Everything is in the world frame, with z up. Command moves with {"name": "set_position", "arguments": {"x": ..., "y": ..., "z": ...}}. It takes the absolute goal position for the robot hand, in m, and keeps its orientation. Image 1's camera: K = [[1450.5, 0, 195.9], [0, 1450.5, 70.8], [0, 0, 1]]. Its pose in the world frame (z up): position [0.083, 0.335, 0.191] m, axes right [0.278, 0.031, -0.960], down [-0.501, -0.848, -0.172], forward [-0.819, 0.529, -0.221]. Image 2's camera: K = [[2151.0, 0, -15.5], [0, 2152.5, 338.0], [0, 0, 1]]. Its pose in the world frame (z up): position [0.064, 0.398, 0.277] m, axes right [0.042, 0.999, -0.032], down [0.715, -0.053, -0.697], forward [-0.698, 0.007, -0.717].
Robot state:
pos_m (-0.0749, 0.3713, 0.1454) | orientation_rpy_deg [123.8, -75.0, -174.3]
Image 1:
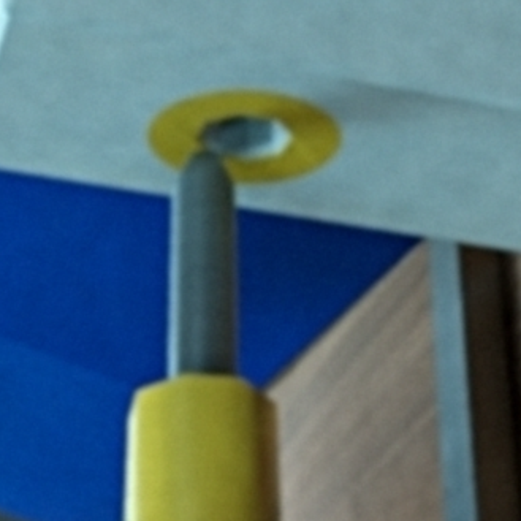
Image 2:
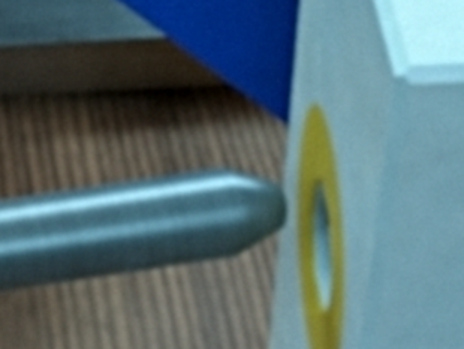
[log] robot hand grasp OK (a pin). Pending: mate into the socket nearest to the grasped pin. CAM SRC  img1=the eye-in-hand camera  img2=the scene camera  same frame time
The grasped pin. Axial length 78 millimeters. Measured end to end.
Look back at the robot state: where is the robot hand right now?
(-0.0749, 0.3713, 0.1454)
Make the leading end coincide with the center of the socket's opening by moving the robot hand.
{"name": "set_position", "arguments": {"x": -0.0751, "y": 0.3751, "z": 0.1400}}
